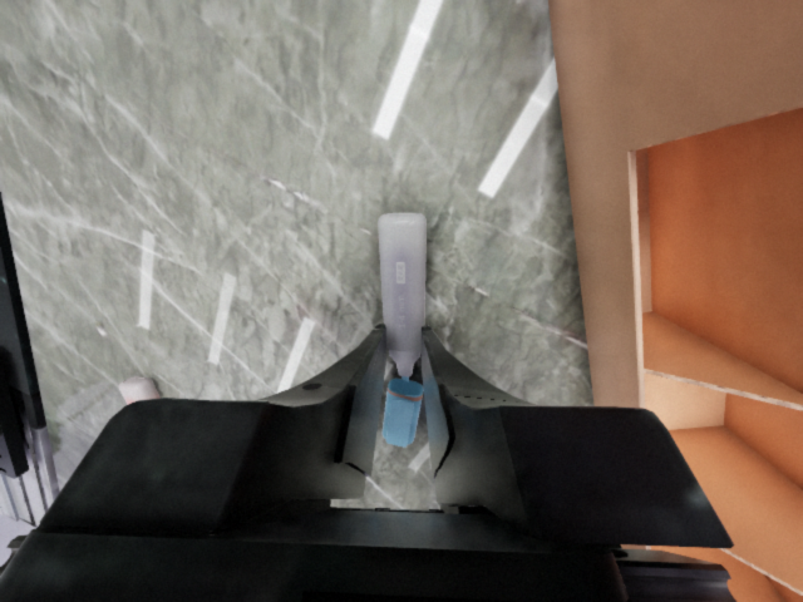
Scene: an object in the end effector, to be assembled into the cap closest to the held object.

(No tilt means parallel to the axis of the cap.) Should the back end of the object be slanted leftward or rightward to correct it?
It should be slanted rightward.
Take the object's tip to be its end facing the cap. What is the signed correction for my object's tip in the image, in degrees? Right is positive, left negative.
-8°
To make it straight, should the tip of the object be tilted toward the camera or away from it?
The tip should be tilted 3° toward the camera.
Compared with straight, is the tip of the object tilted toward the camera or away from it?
The tip is tilted 3° away from the camera.
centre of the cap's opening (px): [405, 387]
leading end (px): [406, 381]
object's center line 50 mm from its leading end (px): [405, 310]
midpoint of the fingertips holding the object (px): [403, 317]
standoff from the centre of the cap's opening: 5.1 mm
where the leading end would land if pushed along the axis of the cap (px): [405, 387]
